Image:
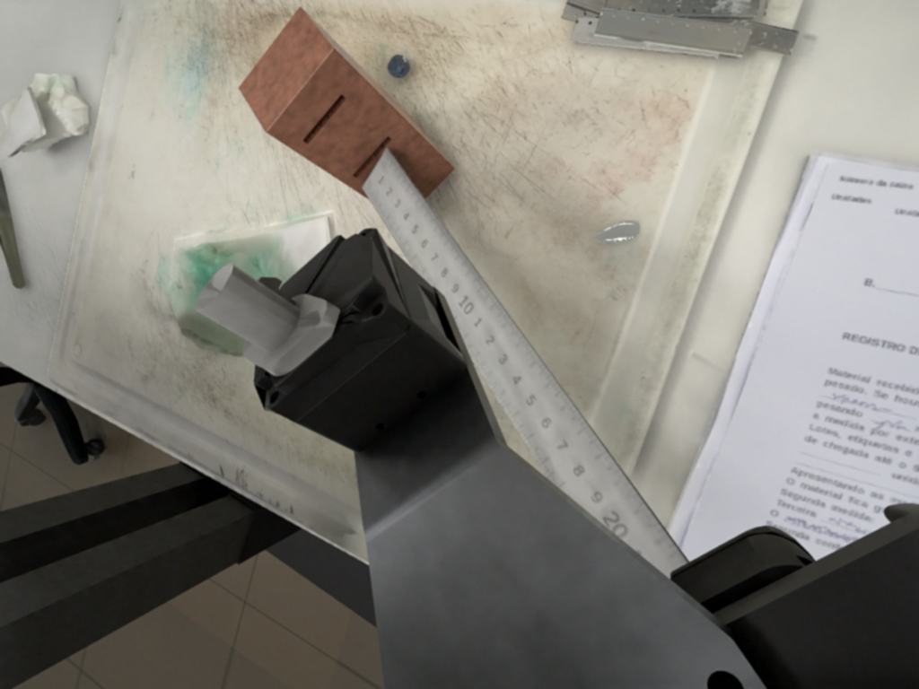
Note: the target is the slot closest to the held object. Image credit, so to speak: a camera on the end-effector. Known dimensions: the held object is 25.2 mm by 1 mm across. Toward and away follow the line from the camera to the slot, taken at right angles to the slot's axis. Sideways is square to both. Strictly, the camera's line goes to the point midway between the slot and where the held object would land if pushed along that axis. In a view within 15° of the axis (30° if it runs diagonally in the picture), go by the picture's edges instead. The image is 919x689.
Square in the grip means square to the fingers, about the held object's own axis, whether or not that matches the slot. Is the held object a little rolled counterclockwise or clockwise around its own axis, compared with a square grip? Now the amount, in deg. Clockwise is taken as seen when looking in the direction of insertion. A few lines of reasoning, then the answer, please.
Across its leading end, its midline runs from (362, 187) to (387, 147)
Square in the fingers, that would run from (357, 185) to (391, 151)
So it's rolled about 15° counterclockwise
So: counterclockwise, 15 degrees

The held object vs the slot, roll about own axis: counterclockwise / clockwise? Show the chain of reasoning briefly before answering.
Across its leading end, its midline runs from (362, 187) to (387, 147)
Matched to the slot, that would run from (358, 185) to (391, 150)
So it's rolled about 12° counterclockwise
So: counterclockwise

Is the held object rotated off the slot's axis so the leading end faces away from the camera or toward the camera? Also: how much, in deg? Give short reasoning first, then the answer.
Leading end at (374, 168)
50 mm back along its center line: (416, 229)
If it were straight, that would be at (421, 232)
The difference has a component of 5.5 px toward the camera
At about 1.31 px/mm, that's 5.5 / 1.31 = 4.2 mm
Its back end leans asin(4.2 / 50) = 5° that way, so its leading end points away from the camera
So: away, 5 degrees

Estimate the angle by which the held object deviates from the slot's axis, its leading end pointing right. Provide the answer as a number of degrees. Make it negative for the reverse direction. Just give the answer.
1
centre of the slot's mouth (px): (372, 157)
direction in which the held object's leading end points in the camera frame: [-0.47, -0.75, 0.47]
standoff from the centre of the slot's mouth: 6.8 mm
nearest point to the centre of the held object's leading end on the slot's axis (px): (377, 165)
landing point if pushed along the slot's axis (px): (368, 160)
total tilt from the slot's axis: 5 degrees
